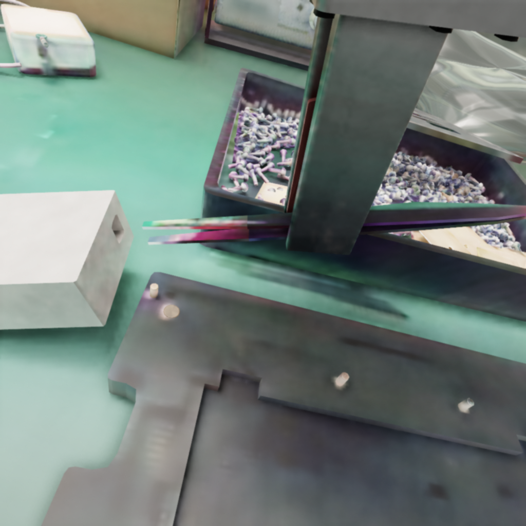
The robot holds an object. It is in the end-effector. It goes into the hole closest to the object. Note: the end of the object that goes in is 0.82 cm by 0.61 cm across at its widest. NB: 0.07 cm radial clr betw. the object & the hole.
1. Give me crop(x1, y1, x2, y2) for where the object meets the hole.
crop(90, 170, 240, 320)
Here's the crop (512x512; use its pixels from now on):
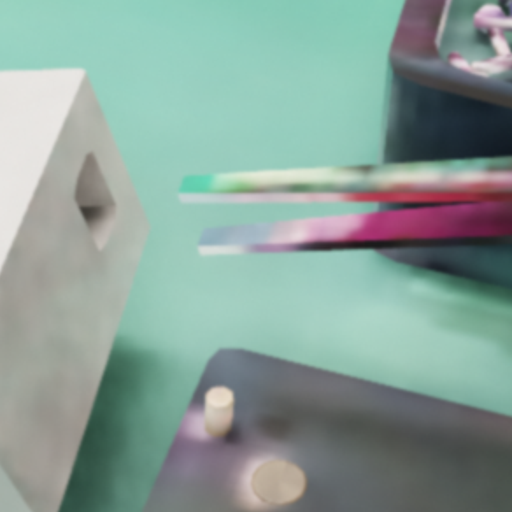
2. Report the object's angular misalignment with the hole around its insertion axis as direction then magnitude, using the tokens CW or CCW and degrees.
CW 6
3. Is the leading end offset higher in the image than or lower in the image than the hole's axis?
Lower
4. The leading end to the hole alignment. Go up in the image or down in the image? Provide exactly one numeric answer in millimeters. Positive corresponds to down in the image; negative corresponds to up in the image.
-1.9
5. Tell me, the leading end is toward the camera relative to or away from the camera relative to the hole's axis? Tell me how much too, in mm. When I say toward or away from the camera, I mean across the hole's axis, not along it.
Toward, 4.9 mm
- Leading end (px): (191, 216)
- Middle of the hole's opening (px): (96, 201)
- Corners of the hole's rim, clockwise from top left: (90, 145), (118, 210), (101, 256), (71, 192)
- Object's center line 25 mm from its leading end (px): (425, 203)
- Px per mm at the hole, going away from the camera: 3.7
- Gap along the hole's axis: 12.1 mm
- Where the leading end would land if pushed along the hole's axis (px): (78, 219)
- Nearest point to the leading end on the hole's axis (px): (205, 197)
